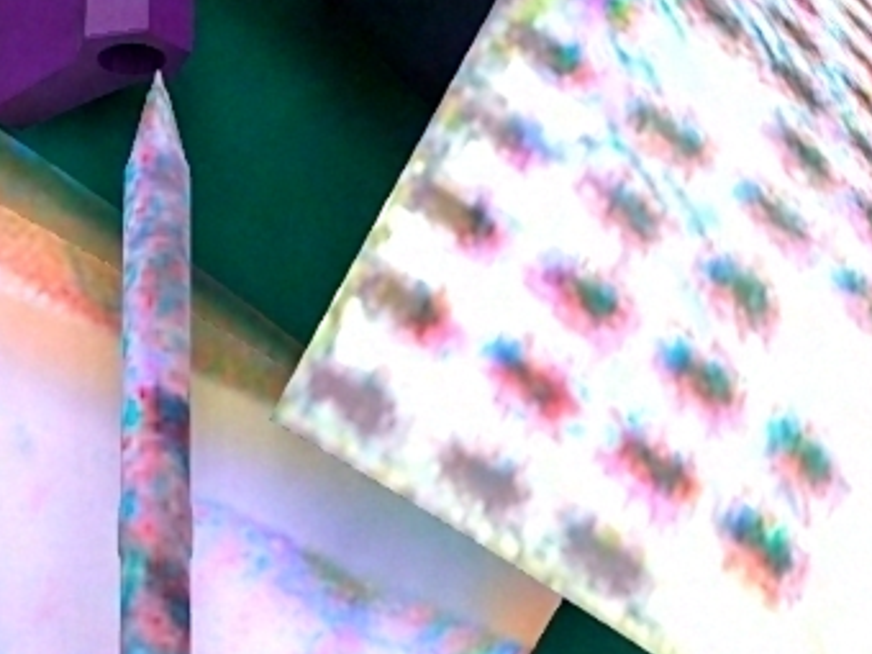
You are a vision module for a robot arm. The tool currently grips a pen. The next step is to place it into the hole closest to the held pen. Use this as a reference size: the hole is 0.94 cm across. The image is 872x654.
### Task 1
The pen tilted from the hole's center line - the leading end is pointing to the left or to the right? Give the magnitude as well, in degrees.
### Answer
0 degrees

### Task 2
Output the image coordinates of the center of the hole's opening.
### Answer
[131, 59]

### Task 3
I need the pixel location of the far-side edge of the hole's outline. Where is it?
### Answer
[131, 74]

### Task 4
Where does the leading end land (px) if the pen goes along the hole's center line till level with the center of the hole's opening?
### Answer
[158, 56]

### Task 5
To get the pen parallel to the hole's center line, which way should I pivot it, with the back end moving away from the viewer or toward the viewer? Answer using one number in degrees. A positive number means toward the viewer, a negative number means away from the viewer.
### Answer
-6

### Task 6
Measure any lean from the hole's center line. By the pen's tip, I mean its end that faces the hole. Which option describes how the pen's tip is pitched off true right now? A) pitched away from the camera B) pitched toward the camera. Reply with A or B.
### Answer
A

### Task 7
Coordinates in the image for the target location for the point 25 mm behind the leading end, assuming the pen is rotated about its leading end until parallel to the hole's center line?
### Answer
[155, 239]

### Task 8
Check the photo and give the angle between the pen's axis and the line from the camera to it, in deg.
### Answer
56 degrees

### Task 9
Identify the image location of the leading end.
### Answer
[158, 71]

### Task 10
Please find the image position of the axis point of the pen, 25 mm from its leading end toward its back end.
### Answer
[157, 232]

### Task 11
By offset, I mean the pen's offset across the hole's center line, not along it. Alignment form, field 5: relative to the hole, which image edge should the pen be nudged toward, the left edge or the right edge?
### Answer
Left edge

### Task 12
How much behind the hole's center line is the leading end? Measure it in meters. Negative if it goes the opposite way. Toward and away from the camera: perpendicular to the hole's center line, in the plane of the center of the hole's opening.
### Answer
-0.0011

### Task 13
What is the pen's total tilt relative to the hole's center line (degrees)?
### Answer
6 degrees
